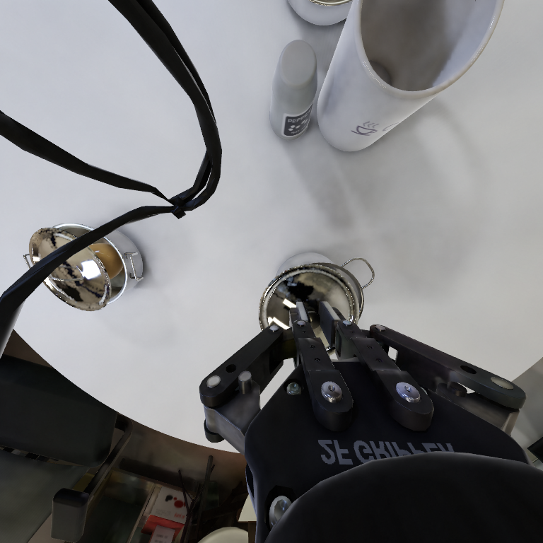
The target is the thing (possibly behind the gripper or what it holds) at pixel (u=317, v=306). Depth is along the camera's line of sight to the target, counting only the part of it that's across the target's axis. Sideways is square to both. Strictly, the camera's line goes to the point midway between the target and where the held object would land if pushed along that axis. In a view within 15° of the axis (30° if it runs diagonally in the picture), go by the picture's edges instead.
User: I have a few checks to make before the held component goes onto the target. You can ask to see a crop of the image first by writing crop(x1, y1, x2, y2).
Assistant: crop(190, 190, 380, 380)
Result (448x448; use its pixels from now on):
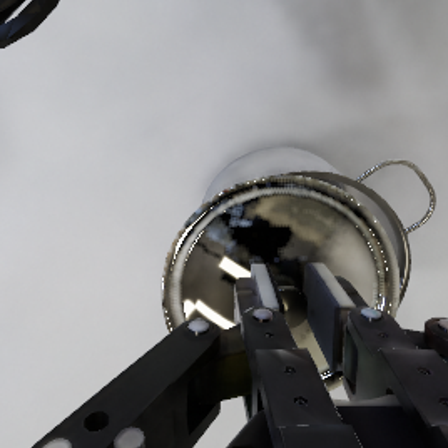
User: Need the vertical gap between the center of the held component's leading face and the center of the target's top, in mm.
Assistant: 9.7
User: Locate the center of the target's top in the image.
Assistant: (301, 275)
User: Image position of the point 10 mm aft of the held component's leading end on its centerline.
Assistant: (283, 300)
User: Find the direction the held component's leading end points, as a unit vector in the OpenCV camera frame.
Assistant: [0.01, -0.14, 0.99]
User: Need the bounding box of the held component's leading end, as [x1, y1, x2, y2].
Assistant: [176, 190, 379, 385]
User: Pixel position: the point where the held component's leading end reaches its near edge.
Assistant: (238, 199)
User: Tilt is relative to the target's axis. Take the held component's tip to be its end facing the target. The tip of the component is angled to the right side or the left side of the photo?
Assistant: It is angled to the left side.
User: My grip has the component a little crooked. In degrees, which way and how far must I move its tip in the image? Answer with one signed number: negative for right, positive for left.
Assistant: -4°
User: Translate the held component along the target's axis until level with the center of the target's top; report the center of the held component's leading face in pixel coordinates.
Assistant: (274, 279)
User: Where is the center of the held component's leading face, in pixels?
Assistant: (278, 291)
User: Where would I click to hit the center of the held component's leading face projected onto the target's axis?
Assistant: (307, 286)
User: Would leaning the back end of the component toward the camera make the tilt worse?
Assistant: Yes
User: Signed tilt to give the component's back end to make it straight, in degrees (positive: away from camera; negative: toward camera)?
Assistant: +8°
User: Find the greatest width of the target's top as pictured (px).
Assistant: 219
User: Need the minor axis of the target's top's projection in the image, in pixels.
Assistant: 192
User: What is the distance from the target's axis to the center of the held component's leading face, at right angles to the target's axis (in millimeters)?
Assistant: 12.0
